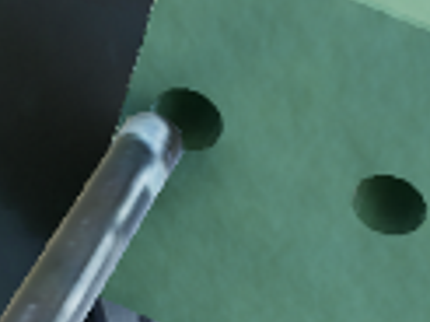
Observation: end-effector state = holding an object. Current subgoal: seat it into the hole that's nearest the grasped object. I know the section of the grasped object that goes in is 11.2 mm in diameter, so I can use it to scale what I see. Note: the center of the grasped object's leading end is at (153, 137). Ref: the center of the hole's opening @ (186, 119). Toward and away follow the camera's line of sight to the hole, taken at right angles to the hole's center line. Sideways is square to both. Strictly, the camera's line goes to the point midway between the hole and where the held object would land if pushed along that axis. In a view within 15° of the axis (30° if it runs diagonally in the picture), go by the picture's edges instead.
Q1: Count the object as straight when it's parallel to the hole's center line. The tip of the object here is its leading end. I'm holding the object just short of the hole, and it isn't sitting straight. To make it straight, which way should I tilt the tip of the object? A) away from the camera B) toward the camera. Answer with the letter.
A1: B
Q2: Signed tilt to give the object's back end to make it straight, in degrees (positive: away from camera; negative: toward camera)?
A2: +3°
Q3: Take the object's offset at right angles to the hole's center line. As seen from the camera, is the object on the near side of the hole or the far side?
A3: far
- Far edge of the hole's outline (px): (172, 144)
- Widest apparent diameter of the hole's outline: 77 px
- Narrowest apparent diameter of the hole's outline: 57 px
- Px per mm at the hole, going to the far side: 4.5
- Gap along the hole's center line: 3.1 mm
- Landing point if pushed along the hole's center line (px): (159, 127)
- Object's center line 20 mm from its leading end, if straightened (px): (112, 209)
